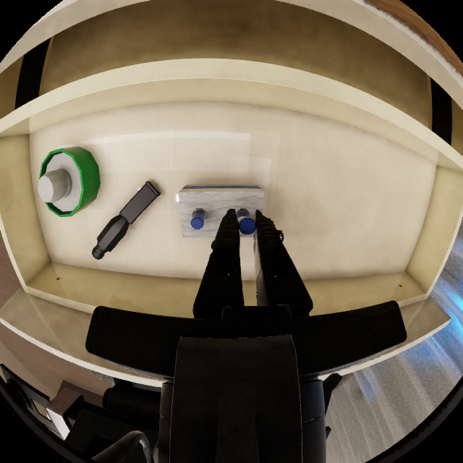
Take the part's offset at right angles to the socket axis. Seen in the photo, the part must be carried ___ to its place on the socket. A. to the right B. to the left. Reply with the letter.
A

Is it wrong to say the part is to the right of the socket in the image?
Yes

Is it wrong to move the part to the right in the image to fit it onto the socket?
No

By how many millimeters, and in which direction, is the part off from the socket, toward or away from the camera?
3 mm away from the camera

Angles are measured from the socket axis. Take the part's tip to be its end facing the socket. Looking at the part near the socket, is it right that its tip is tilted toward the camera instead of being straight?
No
